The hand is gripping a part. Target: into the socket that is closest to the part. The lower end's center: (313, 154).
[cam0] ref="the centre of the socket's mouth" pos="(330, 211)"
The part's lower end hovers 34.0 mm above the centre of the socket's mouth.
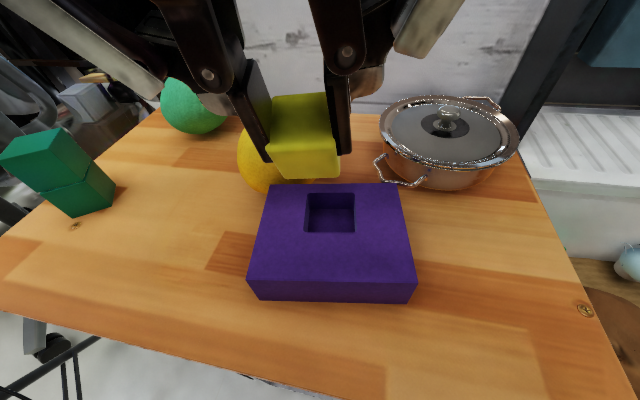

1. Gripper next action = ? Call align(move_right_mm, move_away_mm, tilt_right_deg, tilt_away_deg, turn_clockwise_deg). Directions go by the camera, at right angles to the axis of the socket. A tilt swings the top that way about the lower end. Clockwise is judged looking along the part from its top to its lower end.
align(7.0, -11.6, 6, 20, -2)
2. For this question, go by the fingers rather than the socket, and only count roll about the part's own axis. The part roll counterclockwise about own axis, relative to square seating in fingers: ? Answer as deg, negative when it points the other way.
-4
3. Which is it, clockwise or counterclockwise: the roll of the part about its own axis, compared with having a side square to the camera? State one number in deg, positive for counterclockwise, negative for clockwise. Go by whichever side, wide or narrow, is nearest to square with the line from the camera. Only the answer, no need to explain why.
-20
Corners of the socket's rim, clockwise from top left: (307, 192), (354, 192), (357, 232), (302, 232)
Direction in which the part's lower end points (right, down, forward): [0.16, 0.35, 0.92]
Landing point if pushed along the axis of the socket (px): (317, 197)
